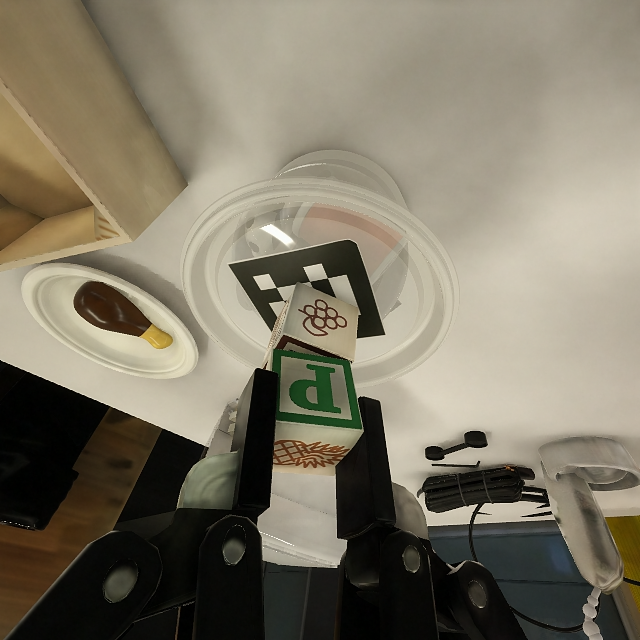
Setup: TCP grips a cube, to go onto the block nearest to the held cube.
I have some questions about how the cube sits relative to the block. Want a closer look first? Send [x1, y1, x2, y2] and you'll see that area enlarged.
[210, 290, 410, 490]
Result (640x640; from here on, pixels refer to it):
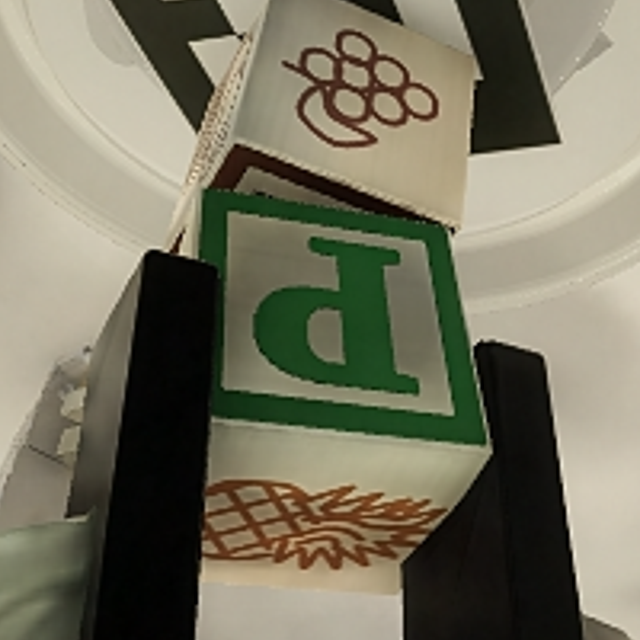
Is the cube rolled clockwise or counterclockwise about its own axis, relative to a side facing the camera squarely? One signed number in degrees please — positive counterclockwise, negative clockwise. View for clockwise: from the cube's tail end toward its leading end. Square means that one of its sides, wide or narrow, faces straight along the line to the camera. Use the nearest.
-16
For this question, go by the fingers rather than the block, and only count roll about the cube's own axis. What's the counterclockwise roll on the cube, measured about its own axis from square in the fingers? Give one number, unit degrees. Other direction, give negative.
9
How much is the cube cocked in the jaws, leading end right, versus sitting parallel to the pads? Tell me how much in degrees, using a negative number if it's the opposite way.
0
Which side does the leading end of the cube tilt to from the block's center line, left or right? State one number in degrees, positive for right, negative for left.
-11
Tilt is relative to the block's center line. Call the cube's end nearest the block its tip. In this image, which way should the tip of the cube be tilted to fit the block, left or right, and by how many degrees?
Right, 11 degrees
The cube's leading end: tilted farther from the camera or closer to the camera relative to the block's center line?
Farther
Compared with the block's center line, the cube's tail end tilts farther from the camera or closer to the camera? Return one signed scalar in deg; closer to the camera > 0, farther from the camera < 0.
10
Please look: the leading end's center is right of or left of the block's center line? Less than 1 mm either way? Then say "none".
none
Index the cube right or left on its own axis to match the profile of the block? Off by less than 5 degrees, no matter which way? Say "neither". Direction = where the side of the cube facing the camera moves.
Right
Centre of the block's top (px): (302, 247)
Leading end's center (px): (294, 287)
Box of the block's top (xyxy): [156, 137, 466, 335]
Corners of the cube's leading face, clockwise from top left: (197, 180), (451, 222), (374, 374), (151, 346)
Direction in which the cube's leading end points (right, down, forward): [-0.07, -0.63, 0.77]
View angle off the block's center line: 56 degrees
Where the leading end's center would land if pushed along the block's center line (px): (302, 248)
